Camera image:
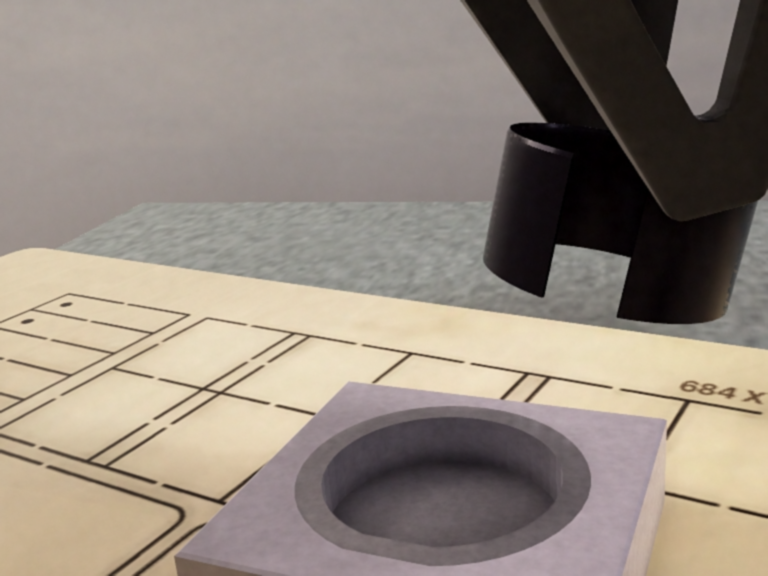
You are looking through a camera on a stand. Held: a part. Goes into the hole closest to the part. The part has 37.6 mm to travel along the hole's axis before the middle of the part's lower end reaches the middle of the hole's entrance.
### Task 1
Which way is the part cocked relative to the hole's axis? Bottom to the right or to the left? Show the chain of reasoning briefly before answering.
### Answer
Bottom at x=602, y=278
20 mm back along its center line: x=628, y=169
If it were straight, that would be at x=602, y=169
The difference has a component of 26.1 px to the right
At about 5.93 px/mm, that's 26.1 / 5.93 = 4.4 mm
Its rear end leans asin(4.4 / 20) = 13° that way, so its bottom points to the left
=> left

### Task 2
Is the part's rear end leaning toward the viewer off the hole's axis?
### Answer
no

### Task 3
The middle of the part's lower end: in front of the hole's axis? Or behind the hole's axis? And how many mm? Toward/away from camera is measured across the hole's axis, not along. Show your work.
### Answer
Bottom at x=602, y=278, hole at x=440, y=474
Gap along the axis ≈ 37.6 mm
Pushed straight in, it lands at x=601, y=461
Its miss has a component of 12.3 px away from the viewer
Scale that way ≈ 2.72 px/mm
Offset = 12.3 / 2.72 = 4.5 mm
=> behind, 4.5 mm
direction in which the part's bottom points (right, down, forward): [-0.15, 0.94, 0.31]
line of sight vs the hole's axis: 59°
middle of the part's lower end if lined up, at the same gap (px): x=429, y=292
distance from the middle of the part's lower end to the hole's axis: 31.3 mm
